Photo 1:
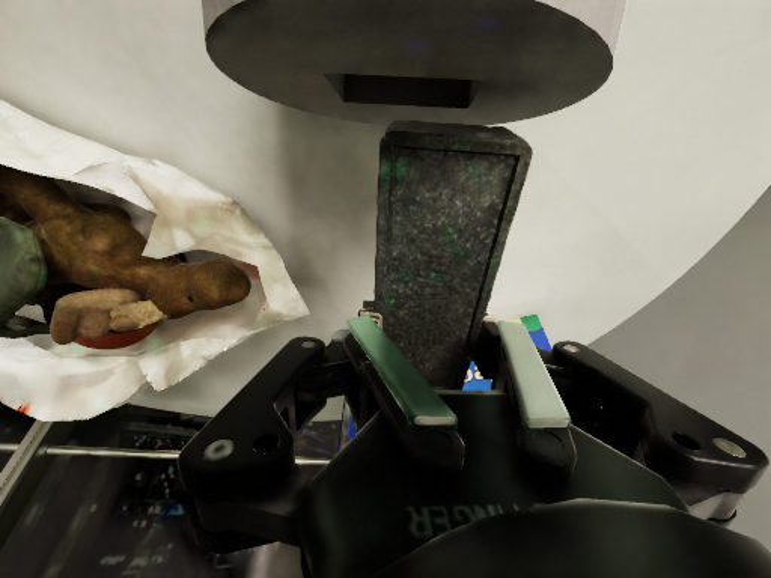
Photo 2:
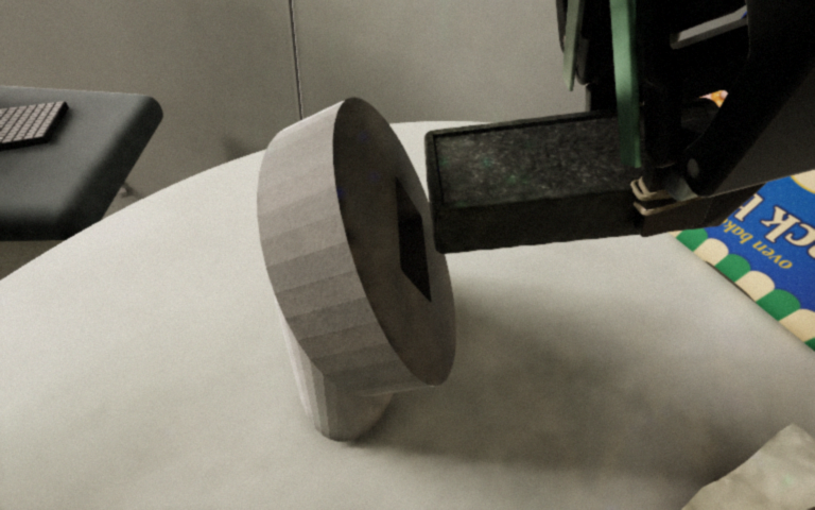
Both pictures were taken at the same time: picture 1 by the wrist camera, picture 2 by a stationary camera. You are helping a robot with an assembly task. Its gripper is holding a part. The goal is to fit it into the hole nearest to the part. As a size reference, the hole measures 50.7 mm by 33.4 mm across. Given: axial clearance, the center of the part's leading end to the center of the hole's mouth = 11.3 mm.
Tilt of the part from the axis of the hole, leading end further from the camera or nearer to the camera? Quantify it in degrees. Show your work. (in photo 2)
If it were straight, the part would be seen about 79° from end-on
It's seen about 91° from end-on
Its back end leans 91 - 79 = 12° further from the camera, so its leading end points nearer to the camera
Answer: Nearer, 12°
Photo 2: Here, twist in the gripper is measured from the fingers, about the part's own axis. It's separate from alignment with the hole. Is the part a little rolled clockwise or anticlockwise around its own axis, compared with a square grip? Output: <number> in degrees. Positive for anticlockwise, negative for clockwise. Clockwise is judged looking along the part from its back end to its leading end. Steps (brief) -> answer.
Across its leading end, its midline runs from (424, 159) to (433, 233)
Square in the fingers, that would run from (424, 164) to (432, 228)
So it's rolled about 8° anticlockwise
Answer: 8
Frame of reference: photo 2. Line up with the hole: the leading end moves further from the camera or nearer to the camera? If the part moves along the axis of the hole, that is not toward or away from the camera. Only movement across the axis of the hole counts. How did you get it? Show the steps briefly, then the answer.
Photo 2: leading end at (428, 193), hole at (413, 238)
Photo 1: leading end at (453, 127), hole at (404, 93)
Let g be the gap along the axis, d the offset away from photo 2's camera, and s the offset downward in photo 2
s ≈ -17.3 mm
In photo 2 it looks 12.7 mm out along the axis: 0.96 g + 0.27 d + 0.02 s = 12.7
In photo 1 it looks 18.0 mm across the axis (right is positive): 0.69 d - 0.72 s = 18.0
Solving: g = 11.3 mm, d = 8.0 mm
Answer: Nearer
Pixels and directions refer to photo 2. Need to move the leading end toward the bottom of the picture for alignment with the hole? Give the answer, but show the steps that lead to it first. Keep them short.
Leading end at (428, 193), hole at (413, 238)
Gap along the axis ≈ 11.3 mm
Pushed straight in, it lands at (405, 201)
Its miss has a component of 38.1 px toward the top of the picture
Scale that way ≈ 2.2 px/mm
Offset = 38.1 / 2.2 = 17.3 mm
Answer: Yes
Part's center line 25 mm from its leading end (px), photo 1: (442, 198)
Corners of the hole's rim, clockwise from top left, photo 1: (321, 72), (487, 80), (467, 108), (343, 102)
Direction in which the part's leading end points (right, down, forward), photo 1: [0.05, -0.82, -0.57]
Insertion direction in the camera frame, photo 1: [0.06, -0.95, -0.30]
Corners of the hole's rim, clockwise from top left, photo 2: (394, 173), (421, 216), (431, 304), (400, 270)
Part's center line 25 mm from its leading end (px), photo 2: (483, 187)
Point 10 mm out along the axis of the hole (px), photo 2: (434, 232)
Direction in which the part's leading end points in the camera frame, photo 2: [-0.99, 0.10, 0.06]
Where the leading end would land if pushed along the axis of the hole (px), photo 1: (457, 90)
